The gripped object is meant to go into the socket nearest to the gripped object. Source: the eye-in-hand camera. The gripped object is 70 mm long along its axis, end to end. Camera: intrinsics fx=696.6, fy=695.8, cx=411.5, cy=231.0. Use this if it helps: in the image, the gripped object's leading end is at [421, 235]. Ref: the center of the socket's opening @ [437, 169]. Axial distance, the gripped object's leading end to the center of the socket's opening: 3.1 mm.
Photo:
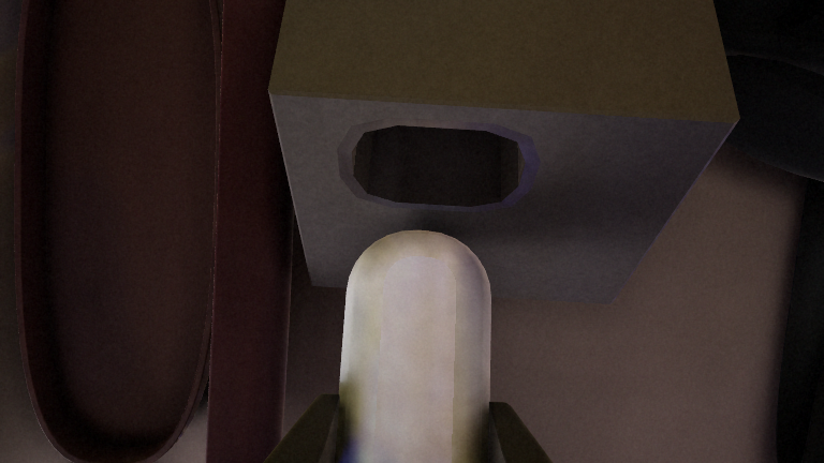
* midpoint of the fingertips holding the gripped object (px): [412, 427]
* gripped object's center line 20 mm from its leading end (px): [415, 356]
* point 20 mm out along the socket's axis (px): [432, 290]
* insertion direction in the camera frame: [0.05, -0.87, 0.50]
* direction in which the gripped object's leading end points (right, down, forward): [0.05, -0.96, 0.29]
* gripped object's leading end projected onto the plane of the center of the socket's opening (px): [422, 218]
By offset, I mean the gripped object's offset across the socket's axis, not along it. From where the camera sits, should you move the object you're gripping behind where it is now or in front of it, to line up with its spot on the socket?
In front
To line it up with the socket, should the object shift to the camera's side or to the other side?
the camera's side
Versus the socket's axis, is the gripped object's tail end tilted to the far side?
yes
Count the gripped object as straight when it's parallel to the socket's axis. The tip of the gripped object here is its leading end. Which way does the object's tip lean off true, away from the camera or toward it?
Toward
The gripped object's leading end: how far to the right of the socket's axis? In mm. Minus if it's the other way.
-2.0
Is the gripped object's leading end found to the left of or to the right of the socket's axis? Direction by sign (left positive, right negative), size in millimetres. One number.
+2.0
